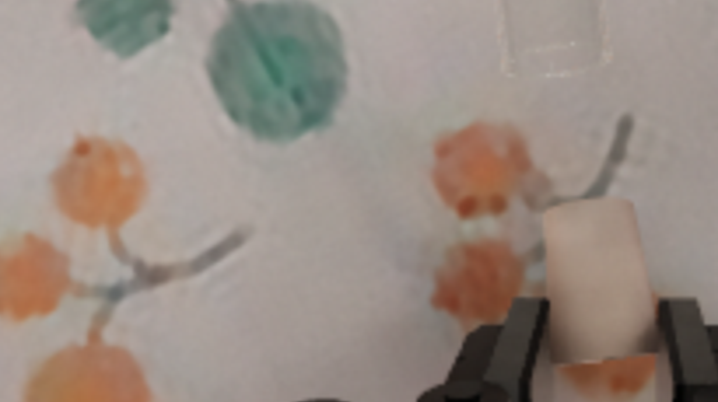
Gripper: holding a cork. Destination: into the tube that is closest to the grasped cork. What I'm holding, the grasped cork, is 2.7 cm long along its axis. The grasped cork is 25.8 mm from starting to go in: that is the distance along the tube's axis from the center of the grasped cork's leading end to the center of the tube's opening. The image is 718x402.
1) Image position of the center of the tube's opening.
(556, 64)
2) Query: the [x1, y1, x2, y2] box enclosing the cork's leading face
[543, 196, 633, 216]
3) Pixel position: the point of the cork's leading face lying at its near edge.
(587, 197)
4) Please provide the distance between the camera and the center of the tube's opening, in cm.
16.2 cm
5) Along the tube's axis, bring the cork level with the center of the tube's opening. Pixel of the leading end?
(571, 63)
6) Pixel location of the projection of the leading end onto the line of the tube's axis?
(574, 208)
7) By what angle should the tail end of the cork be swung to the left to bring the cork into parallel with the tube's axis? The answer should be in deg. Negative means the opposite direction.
0
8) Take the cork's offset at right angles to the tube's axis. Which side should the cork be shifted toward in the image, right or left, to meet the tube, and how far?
Left, 3 mm
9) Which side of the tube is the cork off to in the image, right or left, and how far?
Right, 3 mm
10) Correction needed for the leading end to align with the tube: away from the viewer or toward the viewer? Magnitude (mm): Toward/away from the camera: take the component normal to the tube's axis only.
Unclear from this view: somewhere between 8 mm toward and 2 mm away. I'd look again from closer, or from another side.
